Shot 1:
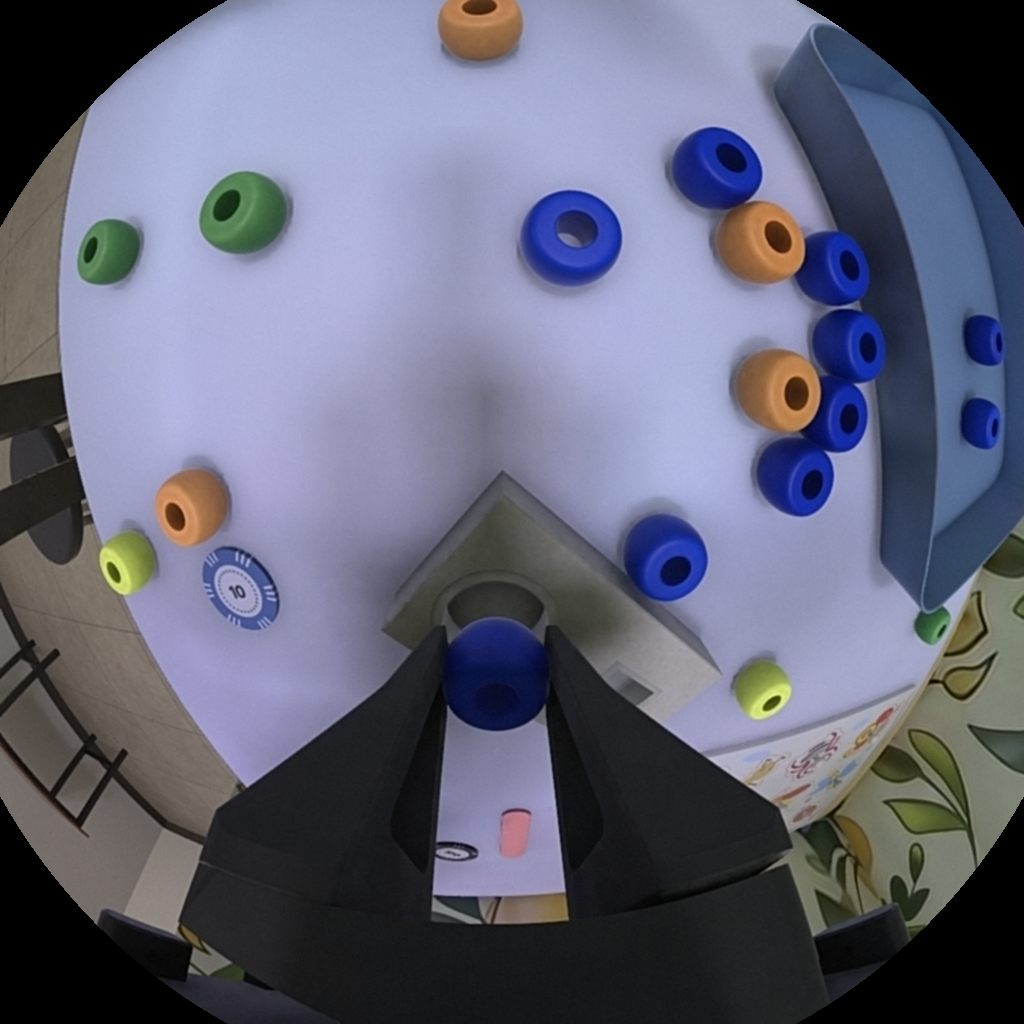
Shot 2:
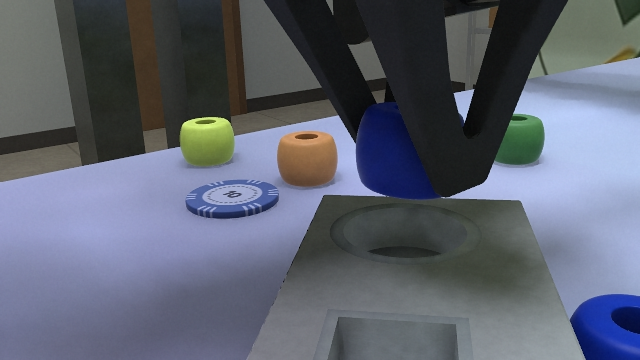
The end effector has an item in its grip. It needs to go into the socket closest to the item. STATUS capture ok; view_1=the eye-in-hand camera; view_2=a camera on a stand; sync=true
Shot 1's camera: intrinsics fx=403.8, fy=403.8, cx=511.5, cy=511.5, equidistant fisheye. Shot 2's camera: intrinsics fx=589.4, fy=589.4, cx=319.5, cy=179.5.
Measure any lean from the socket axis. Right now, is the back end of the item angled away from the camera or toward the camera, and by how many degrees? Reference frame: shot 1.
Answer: Toward the camera, 6 degrees
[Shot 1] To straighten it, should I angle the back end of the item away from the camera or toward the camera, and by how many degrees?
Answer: Away from the camera, 6 degrees
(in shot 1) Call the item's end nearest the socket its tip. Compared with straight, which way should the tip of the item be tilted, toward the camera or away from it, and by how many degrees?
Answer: Toward the camera, 6°
